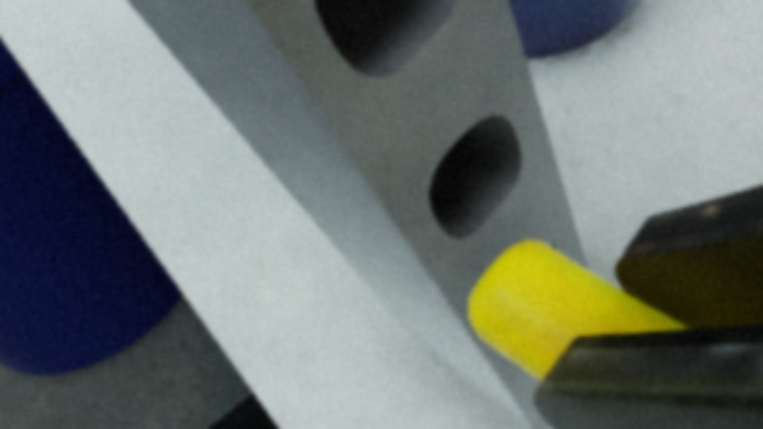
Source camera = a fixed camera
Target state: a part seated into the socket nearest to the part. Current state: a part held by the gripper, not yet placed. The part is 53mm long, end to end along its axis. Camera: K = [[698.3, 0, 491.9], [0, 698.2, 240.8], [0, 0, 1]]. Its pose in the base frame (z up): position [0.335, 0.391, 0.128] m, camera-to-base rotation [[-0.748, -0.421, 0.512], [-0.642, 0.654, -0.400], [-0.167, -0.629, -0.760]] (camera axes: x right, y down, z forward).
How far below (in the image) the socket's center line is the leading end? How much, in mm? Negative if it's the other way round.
9.1
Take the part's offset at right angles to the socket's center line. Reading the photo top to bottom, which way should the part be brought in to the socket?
Toward the top
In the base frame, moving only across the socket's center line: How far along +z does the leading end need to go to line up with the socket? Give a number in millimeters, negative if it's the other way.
4.6
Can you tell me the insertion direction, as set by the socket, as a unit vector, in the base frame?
[1.00, 0.00, 0.00]
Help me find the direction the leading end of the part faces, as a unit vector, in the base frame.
[0.99, 0.04, 0.17]
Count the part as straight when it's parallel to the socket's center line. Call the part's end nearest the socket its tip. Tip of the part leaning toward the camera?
Yes
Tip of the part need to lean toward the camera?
No
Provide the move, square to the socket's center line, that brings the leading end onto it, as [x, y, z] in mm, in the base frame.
[0.0, -7.8, 4.6]
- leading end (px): [493, 279]
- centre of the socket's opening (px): [478, 179]
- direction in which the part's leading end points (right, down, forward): [-0.79, -0.49, 0.36]
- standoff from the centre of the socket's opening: 8.1 mm
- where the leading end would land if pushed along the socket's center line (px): [442, 248]
